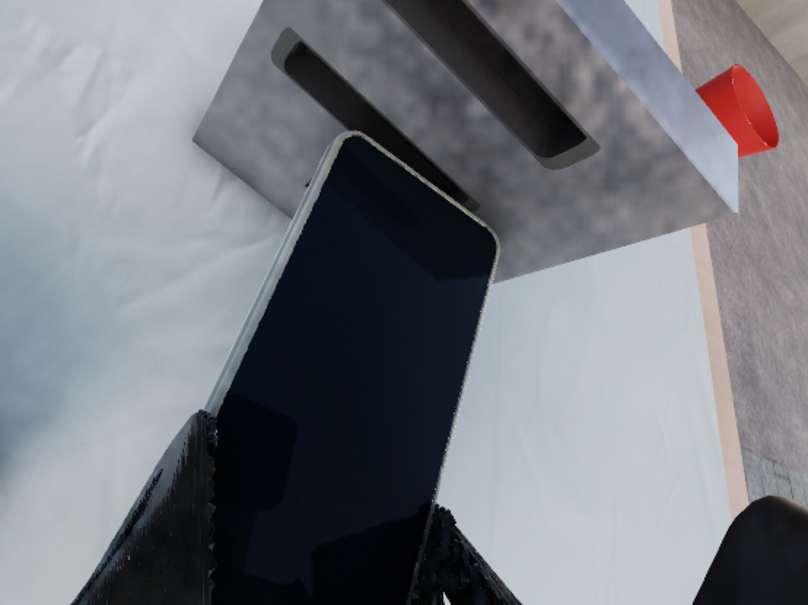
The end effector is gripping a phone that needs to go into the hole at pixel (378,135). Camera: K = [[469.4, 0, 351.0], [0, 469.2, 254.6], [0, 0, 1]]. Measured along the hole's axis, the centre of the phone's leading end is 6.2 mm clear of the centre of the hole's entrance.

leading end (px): (424, 186)
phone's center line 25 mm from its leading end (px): (405, 242)
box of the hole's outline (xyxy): [286, 41, 466, 210]
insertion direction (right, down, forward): [0.41, -0.75, 0.51]
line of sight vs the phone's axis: 56°
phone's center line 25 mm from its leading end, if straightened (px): (400, 234)
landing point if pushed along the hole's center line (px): (430, 175)
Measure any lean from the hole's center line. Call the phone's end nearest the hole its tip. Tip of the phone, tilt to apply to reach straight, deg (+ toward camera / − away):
-7°
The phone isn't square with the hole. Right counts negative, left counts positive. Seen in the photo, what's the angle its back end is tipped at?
-6°
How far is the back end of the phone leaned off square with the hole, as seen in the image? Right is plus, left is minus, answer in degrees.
6°
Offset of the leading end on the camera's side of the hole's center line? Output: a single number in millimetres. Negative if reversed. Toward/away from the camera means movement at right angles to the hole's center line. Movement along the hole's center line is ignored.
-5.4
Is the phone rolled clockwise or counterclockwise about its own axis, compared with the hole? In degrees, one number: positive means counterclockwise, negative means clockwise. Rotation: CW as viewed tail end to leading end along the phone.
-1
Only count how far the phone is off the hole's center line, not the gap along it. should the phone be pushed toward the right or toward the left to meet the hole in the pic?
toward the left
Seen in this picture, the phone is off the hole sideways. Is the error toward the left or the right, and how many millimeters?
Toward the right, 24.5 mm
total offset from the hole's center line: 25.1 mm
